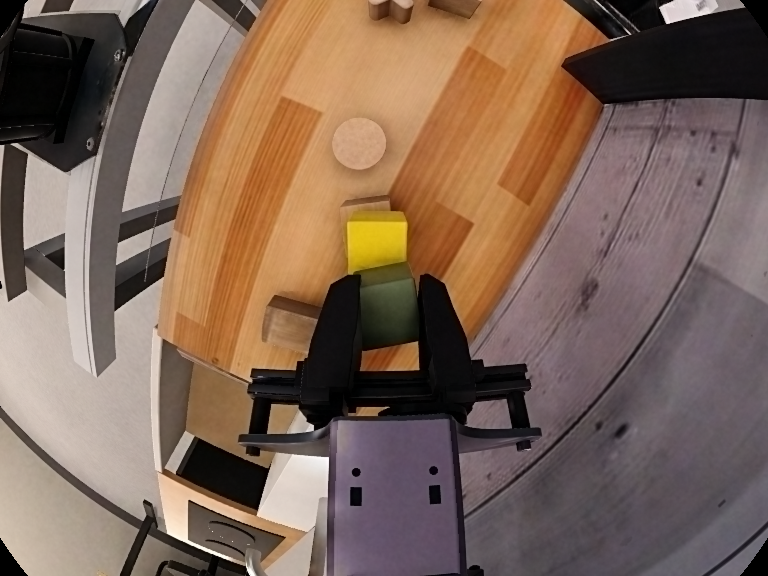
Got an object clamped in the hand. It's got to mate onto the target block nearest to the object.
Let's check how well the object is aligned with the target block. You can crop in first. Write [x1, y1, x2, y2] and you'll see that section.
[290, 190, 520, 420]
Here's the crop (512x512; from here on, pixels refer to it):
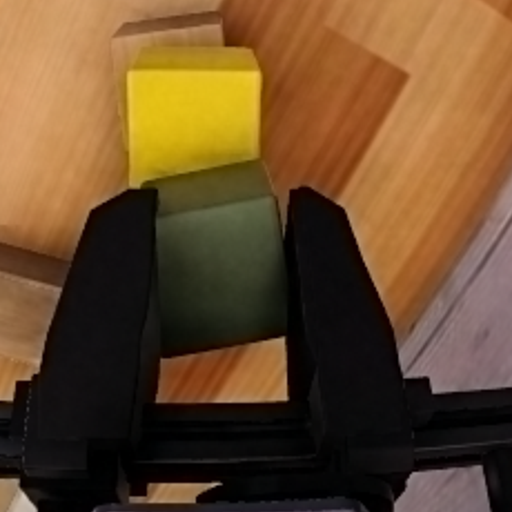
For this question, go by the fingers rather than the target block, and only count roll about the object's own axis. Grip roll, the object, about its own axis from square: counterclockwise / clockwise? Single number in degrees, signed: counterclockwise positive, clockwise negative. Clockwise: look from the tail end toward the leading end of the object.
10
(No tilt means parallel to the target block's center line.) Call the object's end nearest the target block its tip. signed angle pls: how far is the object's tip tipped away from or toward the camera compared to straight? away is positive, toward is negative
+4°
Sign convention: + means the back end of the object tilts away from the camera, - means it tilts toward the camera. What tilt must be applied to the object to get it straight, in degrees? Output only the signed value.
+4
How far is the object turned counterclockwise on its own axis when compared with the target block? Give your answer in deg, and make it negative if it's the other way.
11
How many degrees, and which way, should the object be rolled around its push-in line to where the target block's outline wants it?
11° clockwise.
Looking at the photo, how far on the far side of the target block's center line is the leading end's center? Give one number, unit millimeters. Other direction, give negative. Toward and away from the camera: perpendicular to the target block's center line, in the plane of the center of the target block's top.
20.1
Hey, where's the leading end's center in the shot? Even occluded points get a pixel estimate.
x=213, y=230
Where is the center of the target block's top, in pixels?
x=194, y=135
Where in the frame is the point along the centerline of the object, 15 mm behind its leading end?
x=214, y=257
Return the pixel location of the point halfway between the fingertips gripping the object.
x=214, y=234
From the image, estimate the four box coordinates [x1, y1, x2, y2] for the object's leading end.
[138, 156, 284, 299]
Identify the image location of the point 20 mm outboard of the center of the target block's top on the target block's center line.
x=193, y=166
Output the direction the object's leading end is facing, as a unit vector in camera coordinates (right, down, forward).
[-0.01, -0.33, 0.94]
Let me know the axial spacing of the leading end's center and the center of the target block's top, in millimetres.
3.6
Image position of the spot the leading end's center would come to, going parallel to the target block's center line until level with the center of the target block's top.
x=213, y=223
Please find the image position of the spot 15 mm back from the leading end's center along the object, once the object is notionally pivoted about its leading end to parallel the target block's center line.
x=214, y=262
